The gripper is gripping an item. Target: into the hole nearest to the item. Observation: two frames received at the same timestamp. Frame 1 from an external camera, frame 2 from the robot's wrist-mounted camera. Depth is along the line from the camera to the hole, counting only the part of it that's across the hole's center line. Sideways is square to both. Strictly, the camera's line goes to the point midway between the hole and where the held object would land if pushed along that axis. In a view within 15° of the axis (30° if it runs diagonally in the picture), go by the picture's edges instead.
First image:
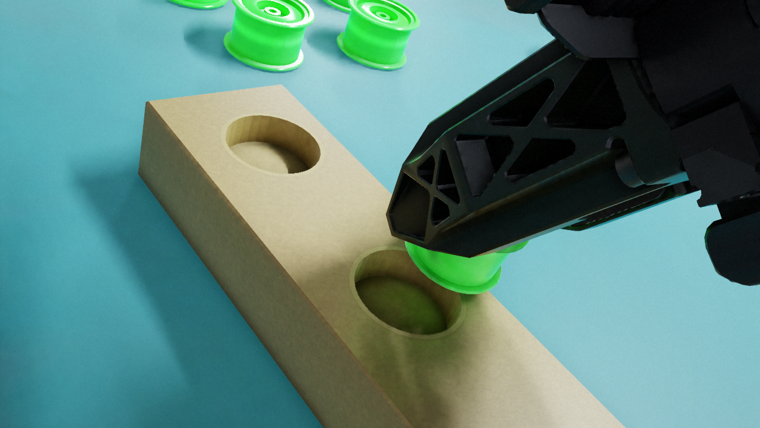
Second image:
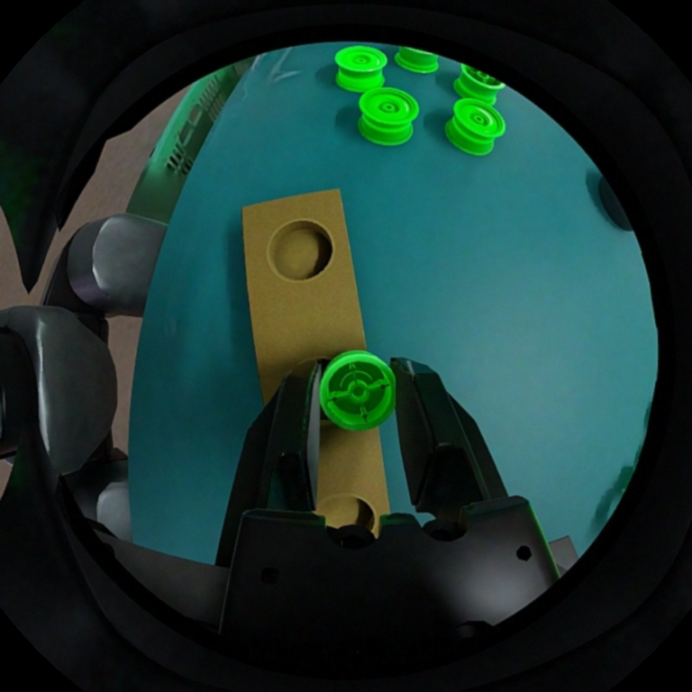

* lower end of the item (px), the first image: (452, 252)
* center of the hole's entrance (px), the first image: (408, 289)
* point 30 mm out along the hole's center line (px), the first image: (454, 194)
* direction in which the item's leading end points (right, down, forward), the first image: [-0.36, 0.69, 0.64]
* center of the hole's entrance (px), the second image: (321, 392)
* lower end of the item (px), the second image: (356, 384)
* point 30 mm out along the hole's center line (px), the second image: (312, 405)
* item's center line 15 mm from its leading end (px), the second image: (358, 393)
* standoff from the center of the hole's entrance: 6 mm
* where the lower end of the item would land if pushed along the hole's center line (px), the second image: (356, 383)
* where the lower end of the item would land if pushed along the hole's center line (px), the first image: (444, 268)

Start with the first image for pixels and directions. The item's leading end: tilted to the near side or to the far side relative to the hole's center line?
far side

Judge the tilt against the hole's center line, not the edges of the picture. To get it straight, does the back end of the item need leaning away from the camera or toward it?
Away from the camera

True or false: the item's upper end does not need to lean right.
true

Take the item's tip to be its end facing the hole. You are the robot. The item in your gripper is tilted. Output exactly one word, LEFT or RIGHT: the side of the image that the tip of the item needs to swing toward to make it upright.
RIGHT

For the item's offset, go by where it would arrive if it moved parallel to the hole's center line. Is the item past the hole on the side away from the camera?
Yes

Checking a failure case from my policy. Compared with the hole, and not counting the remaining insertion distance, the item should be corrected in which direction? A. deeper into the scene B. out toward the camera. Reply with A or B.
B
